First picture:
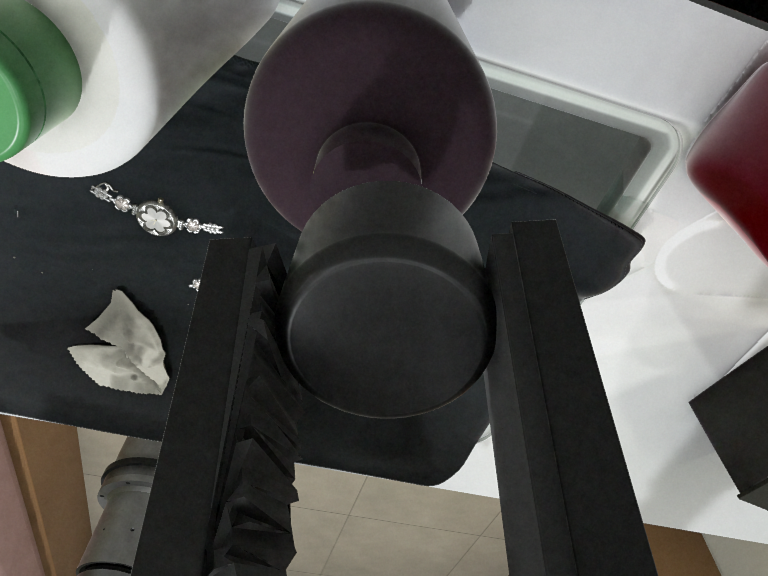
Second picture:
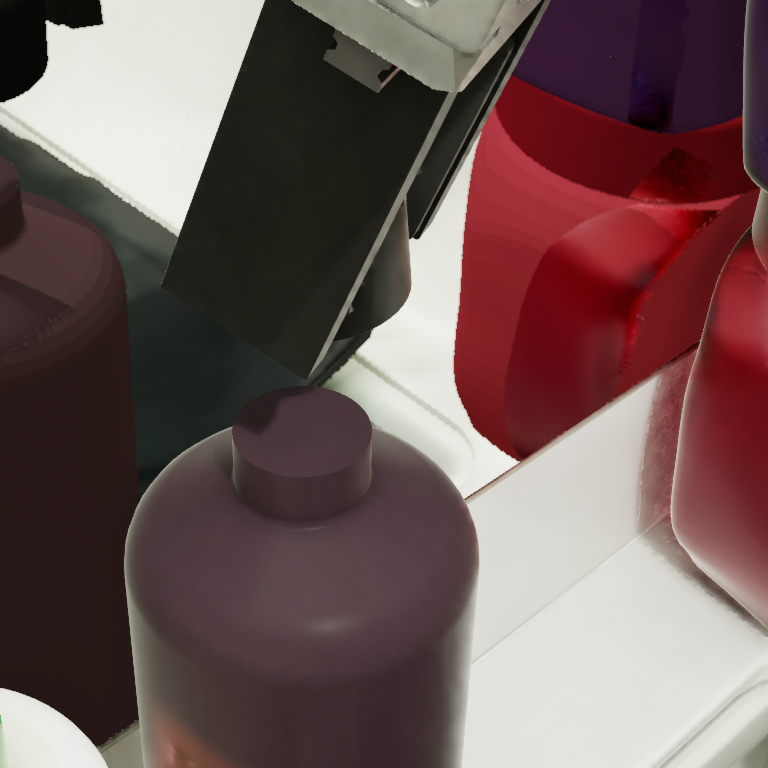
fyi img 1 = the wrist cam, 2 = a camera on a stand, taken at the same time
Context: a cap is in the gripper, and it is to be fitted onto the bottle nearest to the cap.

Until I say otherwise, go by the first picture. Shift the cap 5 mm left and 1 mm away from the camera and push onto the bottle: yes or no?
No. Swing the cap's back end 6° away from the camera, pivoting on its leading end. Then make that move, and guide it straight on.
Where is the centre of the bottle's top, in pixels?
[366, 195]
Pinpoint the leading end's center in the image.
[387, 266]
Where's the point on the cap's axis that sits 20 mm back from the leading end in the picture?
[386, 331]
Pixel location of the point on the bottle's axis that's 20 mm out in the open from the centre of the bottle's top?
[362, 242]
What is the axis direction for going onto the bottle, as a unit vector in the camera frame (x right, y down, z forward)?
[0.01, -0.62, 0.79]
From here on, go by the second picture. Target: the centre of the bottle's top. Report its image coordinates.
[302, 429]
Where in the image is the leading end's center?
[315, 289]
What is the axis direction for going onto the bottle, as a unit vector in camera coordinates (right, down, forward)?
[-0.03, 0.77, 0.63]
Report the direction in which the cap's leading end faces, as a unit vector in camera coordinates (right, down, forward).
[0.06, 0.80, 0.59]
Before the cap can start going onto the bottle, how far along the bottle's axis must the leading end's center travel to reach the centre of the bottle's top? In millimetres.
29 mm
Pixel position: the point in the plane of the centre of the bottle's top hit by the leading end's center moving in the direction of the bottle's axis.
[314, 413]
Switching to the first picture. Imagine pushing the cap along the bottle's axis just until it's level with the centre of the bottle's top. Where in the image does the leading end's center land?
[388, 193]
